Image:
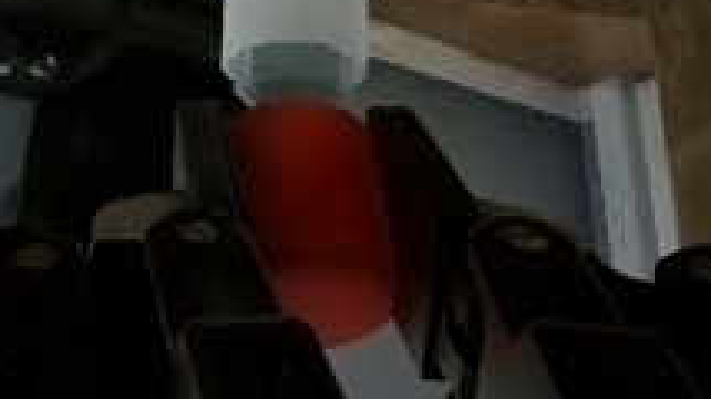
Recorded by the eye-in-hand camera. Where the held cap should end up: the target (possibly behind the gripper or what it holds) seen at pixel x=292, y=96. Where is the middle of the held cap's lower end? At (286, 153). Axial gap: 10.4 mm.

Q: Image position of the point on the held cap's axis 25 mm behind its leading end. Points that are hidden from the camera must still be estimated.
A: (307, 299)

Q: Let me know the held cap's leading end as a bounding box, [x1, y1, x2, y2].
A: [201, 98, 372, 203]

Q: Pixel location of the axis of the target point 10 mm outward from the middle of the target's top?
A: (290, 156)

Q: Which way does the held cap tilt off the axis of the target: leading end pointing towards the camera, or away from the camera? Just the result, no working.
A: Away

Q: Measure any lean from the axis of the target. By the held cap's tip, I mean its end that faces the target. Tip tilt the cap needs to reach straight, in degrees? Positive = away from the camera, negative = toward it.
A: -19.4°

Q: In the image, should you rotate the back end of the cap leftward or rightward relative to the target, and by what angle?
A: Leftward, 7.9°

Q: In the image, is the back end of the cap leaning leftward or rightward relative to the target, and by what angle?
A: Rightward, 7.9°

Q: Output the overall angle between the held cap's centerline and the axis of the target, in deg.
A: 20.9°
